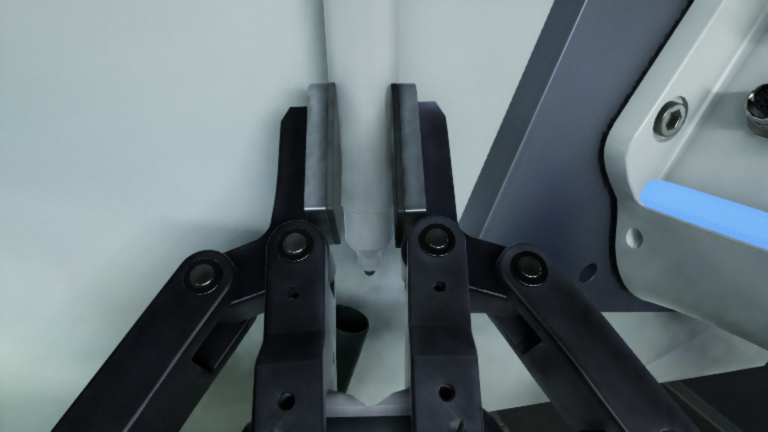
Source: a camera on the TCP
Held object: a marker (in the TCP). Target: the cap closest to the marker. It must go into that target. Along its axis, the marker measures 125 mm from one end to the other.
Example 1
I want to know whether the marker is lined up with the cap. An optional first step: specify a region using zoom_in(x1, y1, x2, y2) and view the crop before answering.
zoom_in(270, 210, 440, 380)
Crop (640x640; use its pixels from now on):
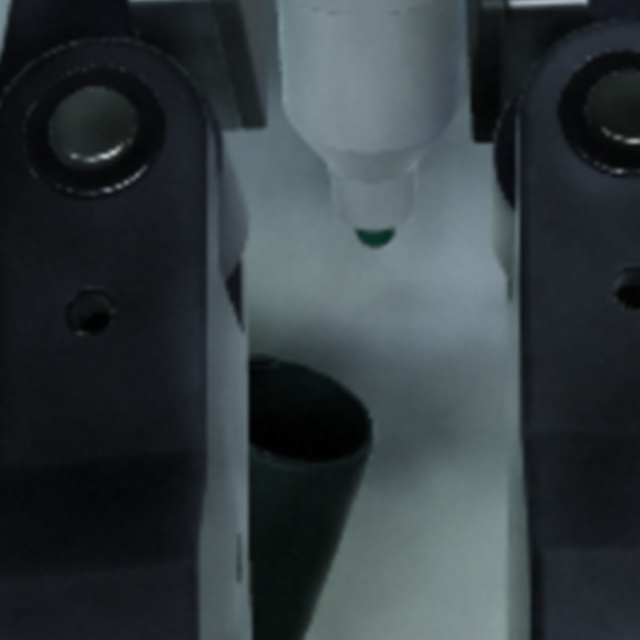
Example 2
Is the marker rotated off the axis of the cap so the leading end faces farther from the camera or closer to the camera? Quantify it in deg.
farther, 16°
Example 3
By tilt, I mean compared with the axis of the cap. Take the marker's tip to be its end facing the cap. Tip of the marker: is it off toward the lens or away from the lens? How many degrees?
Away from the lens, 16°
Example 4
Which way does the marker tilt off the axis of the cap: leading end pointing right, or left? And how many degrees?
right, 16°
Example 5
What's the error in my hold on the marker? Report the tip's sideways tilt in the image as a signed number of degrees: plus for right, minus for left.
16°
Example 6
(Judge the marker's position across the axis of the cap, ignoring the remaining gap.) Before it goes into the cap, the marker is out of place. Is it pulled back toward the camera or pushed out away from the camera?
Pushed out
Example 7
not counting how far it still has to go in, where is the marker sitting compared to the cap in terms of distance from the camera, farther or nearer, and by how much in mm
farther, 2.6 mm
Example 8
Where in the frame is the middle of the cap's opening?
(290, 410)
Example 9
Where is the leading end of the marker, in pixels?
(375, 241)
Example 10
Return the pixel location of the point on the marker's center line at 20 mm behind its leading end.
(370, 60)
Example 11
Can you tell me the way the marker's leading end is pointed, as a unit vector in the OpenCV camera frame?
[0.00, 0.83, 0.56]
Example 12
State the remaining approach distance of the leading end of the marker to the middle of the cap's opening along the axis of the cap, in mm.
17.9 mm
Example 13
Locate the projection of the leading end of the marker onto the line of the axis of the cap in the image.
(346, 245)
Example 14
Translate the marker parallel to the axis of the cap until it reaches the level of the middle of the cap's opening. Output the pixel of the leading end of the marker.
(319, 403)
